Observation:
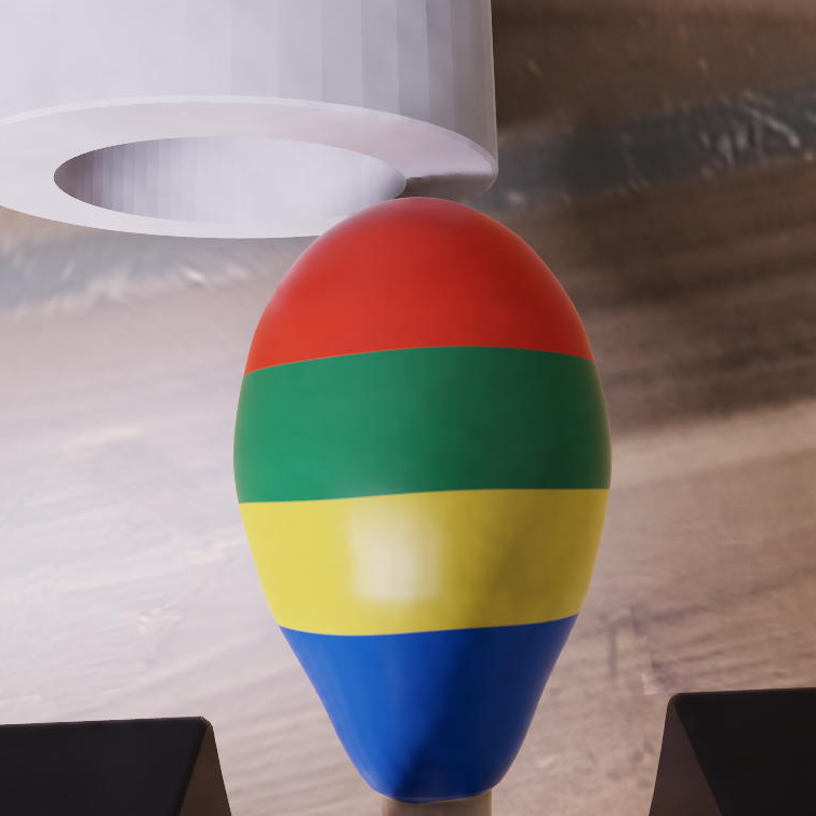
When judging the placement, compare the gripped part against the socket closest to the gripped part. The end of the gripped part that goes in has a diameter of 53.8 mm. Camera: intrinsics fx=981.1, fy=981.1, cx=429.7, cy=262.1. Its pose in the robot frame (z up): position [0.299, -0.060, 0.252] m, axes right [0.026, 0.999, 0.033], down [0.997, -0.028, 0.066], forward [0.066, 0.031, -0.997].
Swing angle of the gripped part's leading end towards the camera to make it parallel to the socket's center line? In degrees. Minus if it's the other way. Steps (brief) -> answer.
If it were straight, the gripped part would be seen about 77° from end-on
It's seen about 71° from end-on
Its rear end leans 77 - 71 = 6° closer to the camera, so its leading end points farther from the camera
=> +6
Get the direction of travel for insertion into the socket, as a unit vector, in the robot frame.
[-0.97, 0.00, -0.24]
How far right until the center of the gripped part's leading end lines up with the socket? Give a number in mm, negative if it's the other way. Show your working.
Leading end at x=413, y=204, socket at x=235, y=187
Gap along the axis ≈ 3.7 mm
Pushed straight in, it lands at x=412, y=182
Its miss has a component of 176.5 px right
Scale that way ≈ 6.09 px/mm
Offset = 176.5 / 6.09 = 29.0 mm
=> -29.0
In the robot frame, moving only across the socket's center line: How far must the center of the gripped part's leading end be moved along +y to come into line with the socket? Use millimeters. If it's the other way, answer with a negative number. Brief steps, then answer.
Move right ≈ -29.0 mm, along [0.02, 1.00, -0.07]
Move farther from the camera ≈ 2.3 mm, along [0.23, -0.08, -0.97]
y: -29.0 × 1.0 + 2.3 × -0.08 = -29.2 mm
=> -29.2
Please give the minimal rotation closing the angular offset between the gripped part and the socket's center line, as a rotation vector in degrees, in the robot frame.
[0, 6, -1]
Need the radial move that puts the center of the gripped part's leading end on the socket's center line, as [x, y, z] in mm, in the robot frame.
[0.0, -29.1, -0.1]
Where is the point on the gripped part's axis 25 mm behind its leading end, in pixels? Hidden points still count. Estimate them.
x=419, y=354
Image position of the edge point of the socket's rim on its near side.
x=216, y=136
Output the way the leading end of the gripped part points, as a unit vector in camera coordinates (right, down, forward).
[-0.05, -0.96, 0.27]
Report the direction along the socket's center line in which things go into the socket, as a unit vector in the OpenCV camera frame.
[-0.03, -0.98, 0.17]
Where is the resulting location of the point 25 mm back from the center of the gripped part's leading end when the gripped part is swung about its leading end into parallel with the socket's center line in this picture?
x=417, y=356
